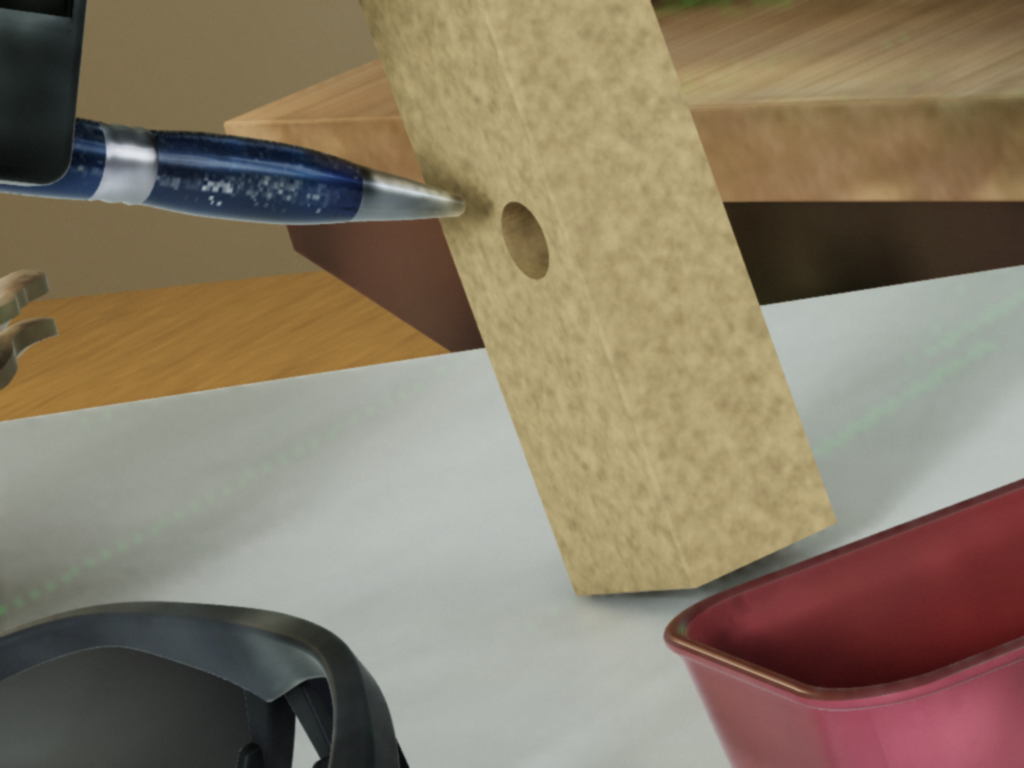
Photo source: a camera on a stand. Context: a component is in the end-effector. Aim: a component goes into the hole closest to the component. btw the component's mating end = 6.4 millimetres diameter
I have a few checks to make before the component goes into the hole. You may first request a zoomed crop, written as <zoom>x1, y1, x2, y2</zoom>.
<zoom>280, 20, 620, 360</zoom>
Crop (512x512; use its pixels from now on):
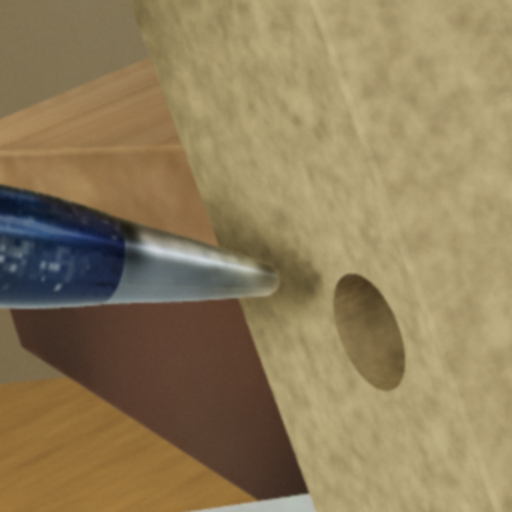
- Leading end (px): (273, 280)
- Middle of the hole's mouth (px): (369, 332)
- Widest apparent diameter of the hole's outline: 124 px
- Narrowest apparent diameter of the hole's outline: 59 px
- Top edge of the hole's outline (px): (345, 274)
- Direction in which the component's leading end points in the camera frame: [0.84, 0.08, 0.54]
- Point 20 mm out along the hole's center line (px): (193, 402)
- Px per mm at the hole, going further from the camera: 5.0
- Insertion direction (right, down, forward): [0.82, -0.34, 0.46]
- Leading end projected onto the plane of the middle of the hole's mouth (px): (326, 259)
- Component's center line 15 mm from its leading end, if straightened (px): (141, 332)

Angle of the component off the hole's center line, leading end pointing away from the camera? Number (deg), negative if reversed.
7.3

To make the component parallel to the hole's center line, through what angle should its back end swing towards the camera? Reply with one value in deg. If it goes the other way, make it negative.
-7.3

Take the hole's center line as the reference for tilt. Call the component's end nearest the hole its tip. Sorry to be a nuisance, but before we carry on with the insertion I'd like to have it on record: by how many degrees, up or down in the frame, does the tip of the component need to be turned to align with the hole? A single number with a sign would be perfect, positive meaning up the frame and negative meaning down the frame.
+24.1°

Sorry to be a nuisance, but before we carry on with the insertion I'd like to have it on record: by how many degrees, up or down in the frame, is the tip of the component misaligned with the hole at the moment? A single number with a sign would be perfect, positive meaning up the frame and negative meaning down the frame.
-24.1°

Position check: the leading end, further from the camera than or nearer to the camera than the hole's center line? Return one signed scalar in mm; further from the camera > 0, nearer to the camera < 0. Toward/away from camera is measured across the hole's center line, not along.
3

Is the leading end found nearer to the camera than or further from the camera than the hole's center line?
Further
